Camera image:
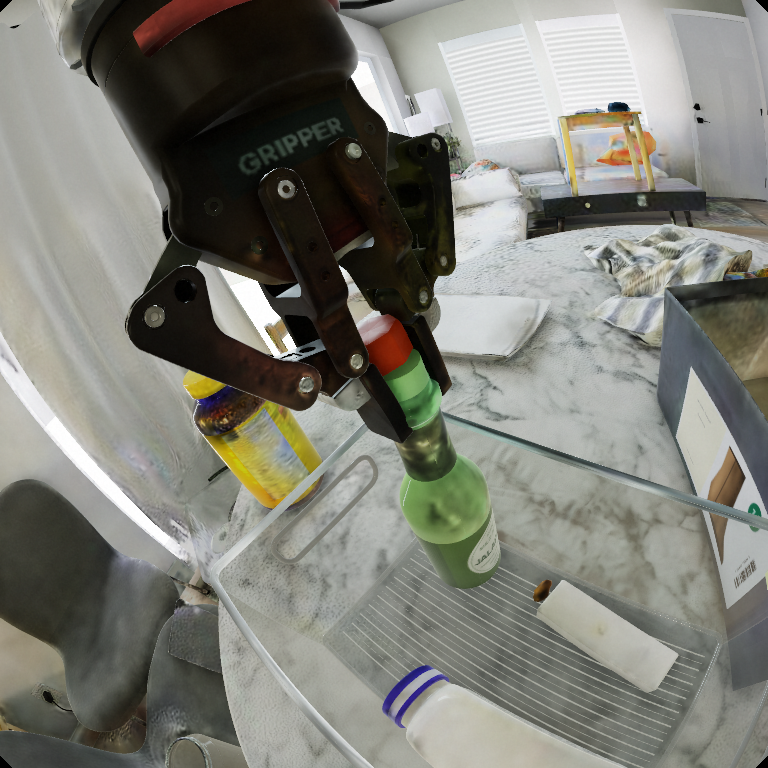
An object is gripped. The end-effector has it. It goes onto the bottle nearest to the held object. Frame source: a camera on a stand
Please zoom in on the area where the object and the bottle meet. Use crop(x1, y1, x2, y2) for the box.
crop(330, 290, 440, 400)
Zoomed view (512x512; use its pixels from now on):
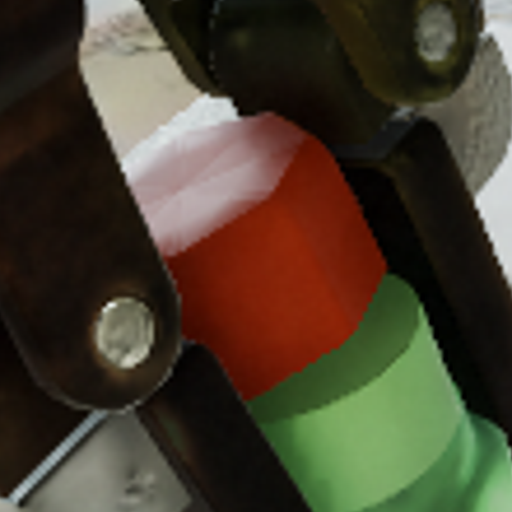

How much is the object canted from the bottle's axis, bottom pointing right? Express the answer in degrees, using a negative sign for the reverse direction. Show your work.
Bottom at (249,319)
10 mm back along its center line: (198,224)
If it were straight, that would be at (209,221)
The difference has a component of 12.1 px left
At about 12.3 px/mm, that's 12.1 / 12.3 = 1.0 mm
Its rear end leans asin(1.0 / 10) = 6° that way, so its bottom points right
Answer: +6

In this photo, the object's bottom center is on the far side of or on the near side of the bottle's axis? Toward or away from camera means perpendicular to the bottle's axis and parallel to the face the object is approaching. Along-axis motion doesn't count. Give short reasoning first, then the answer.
Bottom at (249,319), bottle at (293,340)
Gap along the axis ≈ 1.5 mm
Pushed straight on, it lands at (255,333)
Its miss has a component of 21.1 px to the far side
Scale that way ≈ 6.18 px/mm
Offset = 21.1 / 6.18 = 3.4 mm
Answer: Far side

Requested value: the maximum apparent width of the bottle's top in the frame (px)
265 px

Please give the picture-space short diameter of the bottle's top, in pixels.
138 px

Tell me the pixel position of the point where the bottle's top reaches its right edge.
(416,291)

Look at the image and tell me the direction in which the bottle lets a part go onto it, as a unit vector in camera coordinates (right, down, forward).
[0.33, 0.76, 0.56]

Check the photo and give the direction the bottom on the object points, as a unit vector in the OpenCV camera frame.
[0.42, 0.74, 0.53]

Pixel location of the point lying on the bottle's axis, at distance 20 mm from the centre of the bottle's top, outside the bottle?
(212,135)

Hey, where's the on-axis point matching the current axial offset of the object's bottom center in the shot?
(288,326)
